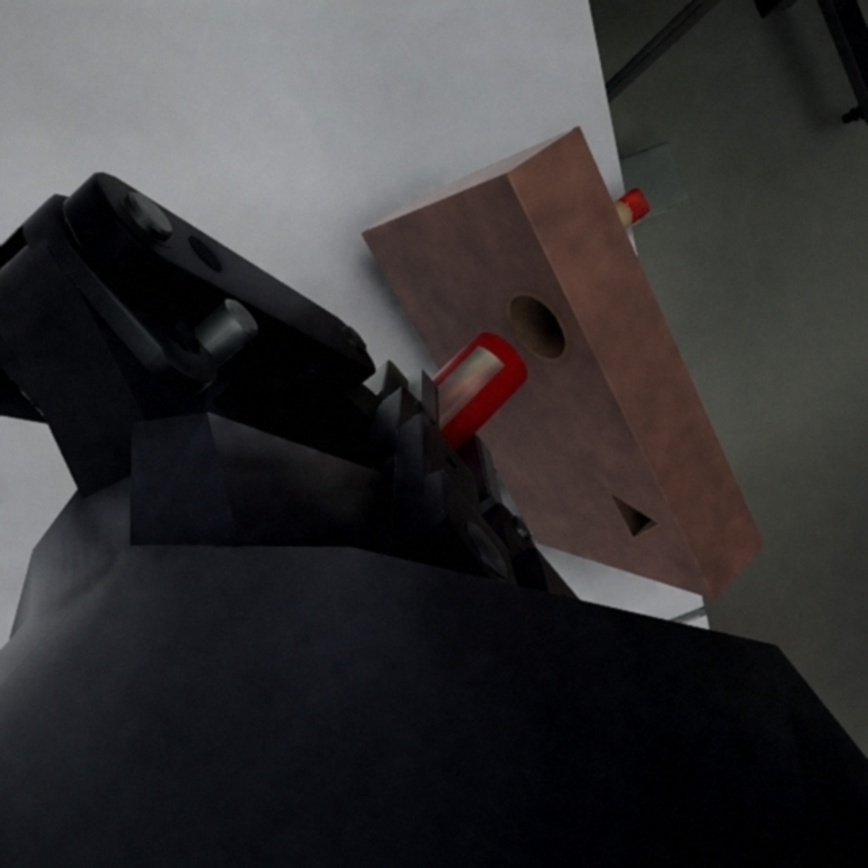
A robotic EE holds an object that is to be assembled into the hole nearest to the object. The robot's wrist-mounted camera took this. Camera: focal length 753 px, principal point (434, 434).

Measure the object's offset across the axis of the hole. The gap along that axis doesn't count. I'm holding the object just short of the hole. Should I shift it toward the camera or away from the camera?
I should shift it toward the camera.

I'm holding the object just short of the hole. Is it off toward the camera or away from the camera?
It's off away from the camera.

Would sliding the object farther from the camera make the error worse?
Yes

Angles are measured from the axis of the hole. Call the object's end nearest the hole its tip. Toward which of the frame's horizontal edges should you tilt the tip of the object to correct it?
Toward the bottom edge

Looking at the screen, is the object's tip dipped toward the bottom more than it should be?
No
